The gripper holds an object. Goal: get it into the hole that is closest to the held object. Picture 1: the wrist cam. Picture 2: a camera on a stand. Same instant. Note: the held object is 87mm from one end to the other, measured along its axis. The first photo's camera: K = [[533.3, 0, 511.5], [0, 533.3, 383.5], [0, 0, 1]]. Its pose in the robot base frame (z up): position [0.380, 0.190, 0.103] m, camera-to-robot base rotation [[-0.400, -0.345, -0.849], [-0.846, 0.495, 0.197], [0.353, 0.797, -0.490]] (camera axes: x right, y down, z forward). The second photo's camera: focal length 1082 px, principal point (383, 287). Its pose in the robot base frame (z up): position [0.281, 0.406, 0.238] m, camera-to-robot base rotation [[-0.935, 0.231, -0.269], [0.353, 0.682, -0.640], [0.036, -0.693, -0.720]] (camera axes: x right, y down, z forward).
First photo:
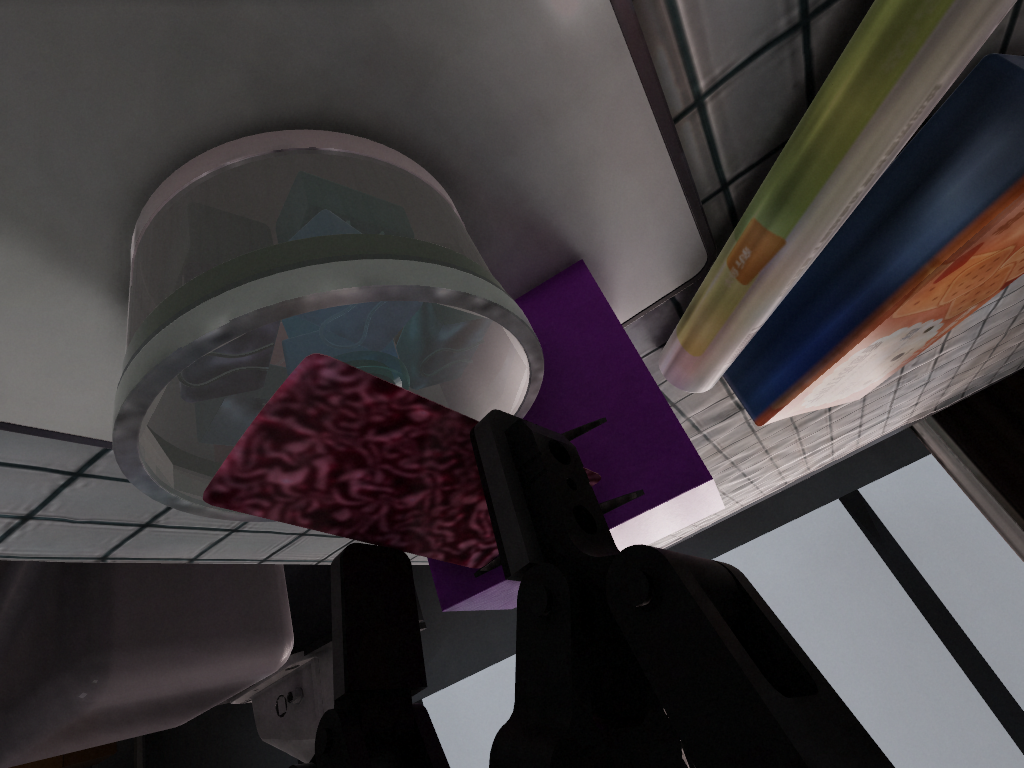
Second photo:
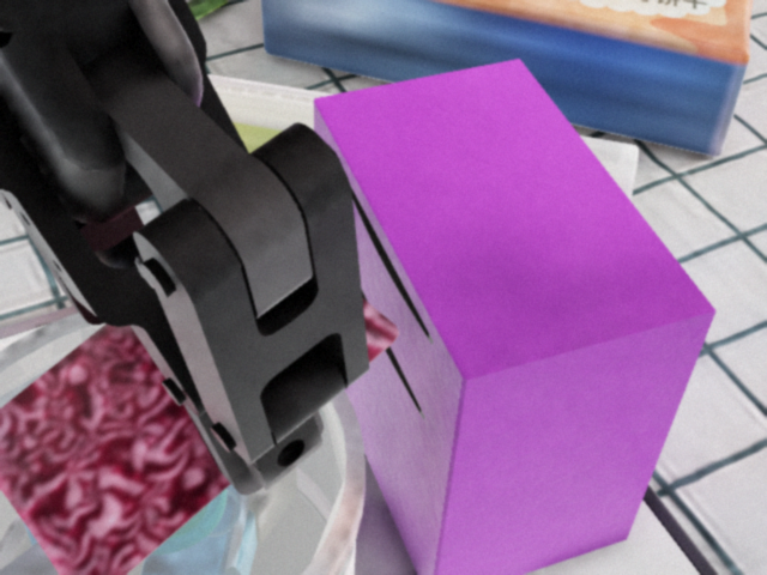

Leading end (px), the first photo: (537, 525)
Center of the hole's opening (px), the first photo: (554, 530)
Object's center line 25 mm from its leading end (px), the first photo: (473, 503)
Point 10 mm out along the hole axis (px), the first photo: (543, 526)
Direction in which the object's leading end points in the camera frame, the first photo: [0.74, 0.39, 0.55]
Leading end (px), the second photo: (326, 266)
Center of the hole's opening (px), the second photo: (381, 251)
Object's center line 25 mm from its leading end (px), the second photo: (244, 335)
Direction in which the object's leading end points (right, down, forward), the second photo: [0.73, -0.64, 0.23]
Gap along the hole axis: 14 mm
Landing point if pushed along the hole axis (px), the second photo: (381, 253)
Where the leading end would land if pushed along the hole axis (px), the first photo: (552, 530)

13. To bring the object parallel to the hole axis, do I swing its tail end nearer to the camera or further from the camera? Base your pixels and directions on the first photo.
Nearer

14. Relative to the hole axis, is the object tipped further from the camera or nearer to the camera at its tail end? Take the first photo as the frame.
Further

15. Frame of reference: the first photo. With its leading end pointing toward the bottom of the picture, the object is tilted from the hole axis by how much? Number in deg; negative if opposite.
0
